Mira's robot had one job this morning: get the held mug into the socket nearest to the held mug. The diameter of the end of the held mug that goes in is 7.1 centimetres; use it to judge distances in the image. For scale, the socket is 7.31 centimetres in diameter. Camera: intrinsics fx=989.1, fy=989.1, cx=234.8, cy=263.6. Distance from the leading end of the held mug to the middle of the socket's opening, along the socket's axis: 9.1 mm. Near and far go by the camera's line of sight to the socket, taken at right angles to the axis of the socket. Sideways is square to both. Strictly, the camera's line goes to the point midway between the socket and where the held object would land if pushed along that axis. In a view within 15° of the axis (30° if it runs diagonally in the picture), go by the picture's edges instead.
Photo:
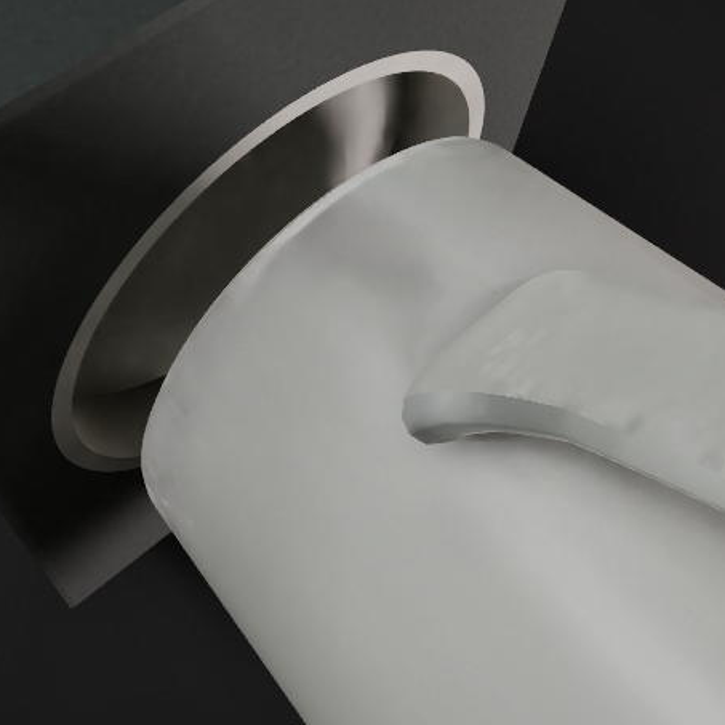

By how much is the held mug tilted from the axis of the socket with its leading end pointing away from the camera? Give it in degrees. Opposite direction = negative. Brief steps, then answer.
If it were straight, the held mug would be seen about 72° from end-on
It's seen about 68° from end-on
Its back end leans 72 - 68 = 4° toward the camera, so its leading end points away from the camera
Final answer: 4

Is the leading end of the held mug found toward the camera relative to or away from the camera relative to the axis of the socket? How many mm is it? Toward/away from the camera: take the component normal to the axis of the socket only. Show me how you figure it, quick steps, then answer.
Leading end at [331, 331], socket at [285, 281]
Gap along the axis ≈ 9.1 mm
Pushed straight in, it lands at [290, 288]
Its miss has a component of 8.6 px away from the camera
Scale that way ≈ 2.52 px/mm
Offset = 8.6 / 2.52 = 3.4 mm
Final answer: 3.4 mm away
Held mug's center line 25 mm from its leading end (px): [458, 454]
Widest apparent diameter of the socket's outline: 516 px
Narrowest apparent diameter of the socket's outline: 198 px
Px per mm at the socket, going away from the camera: 2.6
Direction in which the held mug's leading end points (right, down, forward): [-0.62, -0.62, 0.48]
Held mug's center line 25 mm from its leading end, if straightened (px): [455, 459]
